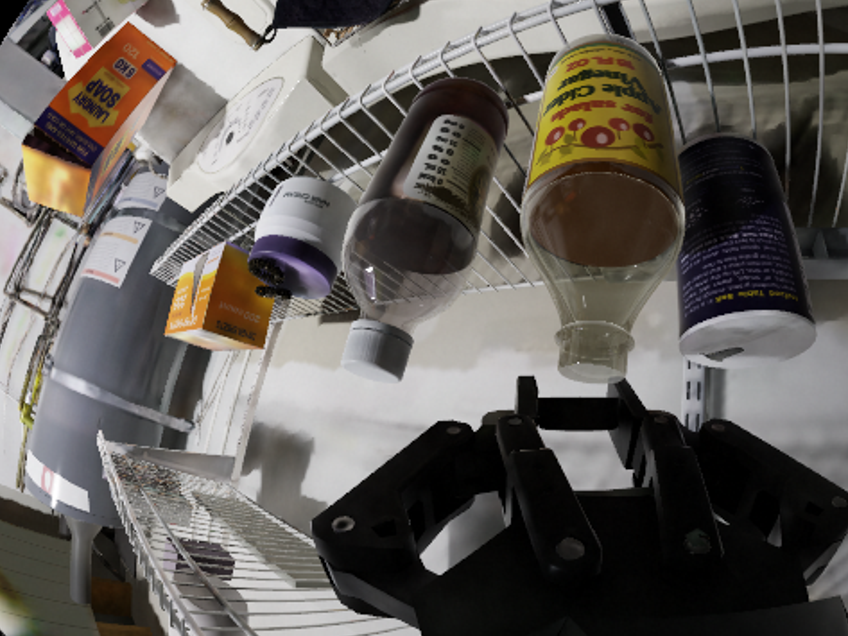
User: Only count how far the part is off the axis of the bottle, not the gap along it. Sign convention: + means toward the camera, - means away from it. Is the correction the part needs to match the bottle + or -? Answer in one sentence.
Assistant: The correction is +.

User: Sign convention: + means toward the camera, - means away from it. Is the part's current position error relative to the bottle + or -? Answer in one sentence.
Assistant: The error is -.

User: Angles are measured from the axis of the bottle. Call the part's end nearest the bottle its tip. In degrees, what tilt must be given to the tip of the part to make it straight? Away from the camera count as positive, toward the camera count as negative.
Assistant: +12.3°

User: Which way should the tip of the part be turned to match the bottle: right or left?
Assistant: Right

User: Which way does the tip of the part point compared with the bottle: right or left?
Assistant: Left

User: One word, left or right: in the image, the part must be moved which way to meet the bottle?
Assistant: right

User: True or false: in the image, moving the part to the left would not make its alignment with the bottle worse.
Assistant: False

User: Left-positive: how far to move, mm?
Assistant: -4 mm
